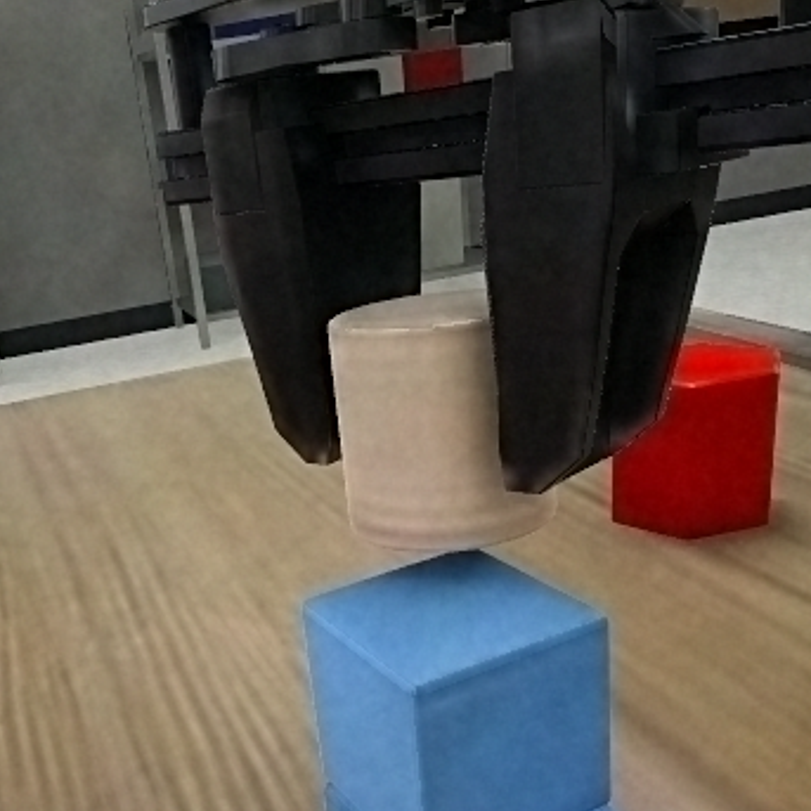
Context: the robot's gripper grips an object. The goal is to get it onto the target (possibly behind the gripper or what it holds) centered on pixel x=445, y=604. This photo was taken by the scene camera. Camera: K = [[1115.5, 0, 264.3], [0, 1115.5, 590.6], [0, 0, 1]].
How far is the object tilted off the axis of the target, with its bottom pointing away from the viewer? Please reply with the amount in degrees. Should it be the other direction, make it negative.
-3.1
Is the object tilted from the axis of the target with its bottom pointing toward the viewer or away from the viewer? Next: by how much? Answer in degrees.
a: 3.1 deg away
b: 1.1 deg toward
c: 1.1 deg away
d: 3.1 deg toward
d
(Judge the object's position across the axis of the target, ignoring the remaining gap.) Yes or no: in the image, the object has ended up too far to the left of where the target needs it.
No
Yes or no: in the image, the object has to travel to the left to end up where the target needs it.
Yes
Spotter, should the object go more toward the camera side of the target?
Yes
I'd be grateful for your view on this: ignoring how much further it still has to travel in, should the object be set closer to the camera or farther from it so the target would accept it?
closer
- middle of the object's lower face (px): (452, 517)
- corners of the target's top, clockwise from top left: (294, 598), (471, 540), (614, 612), (412, 687)
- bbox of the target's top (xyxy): [294, 540, 614, 687]
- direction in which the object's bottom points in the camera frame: [0.14, 0.92, 0.37]
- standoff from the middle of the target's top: 4 mm
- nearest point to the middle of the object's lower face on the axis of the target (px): (444, 577)
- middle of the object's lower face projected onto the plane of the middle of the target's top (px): (453, 543)
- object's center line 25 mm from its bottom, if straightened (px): (441, 342)
